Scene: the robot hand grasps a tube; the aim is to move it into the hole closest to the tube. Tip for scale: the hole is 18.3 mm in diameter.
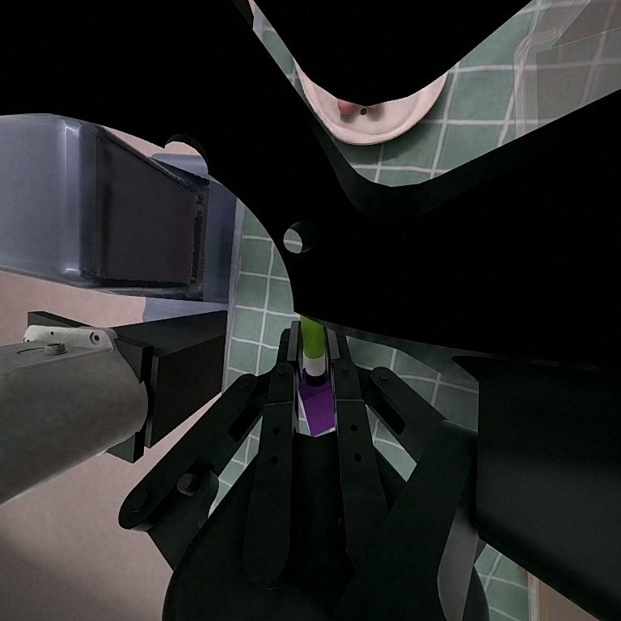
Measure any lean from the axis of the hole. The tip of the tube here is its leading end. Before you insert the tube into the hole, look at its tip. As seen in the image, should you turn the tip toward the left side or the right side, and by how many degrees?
The right side, 5 degrees
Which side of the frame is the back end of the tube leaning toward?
Right
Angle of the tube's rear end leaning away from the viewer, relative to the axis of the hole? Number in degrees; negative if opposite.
-1
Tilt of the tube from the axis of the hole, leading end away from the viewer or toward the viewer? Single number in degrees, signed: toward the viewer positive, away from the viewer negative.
-1
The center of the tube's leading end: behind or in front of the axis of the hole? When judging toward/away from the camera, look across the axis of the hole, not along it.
Behind
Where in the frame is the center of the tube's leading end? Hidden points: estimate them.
(315, 369)
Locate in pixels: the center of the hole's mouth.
(316, 377)
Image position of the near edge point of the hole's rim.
(318, 386)
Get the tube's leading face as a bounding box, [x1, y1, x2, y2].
[305, 362, 325, 376]
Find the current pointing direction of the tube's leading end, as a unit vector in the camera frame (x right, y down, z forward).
[0.07, 0.88, 0.47]
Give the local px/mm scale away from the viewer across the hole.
1.0
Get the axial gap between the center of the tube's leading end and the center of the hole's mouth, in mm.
3.0
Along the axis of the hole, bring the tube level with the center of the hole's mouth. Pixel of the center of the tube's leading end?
(316, 371)
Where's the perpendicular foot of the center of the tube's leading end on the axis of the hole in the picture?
(315, 375)
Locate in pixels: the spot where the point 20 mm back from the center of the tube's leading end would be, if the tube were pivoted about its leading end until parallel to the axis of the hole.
(312, 350)
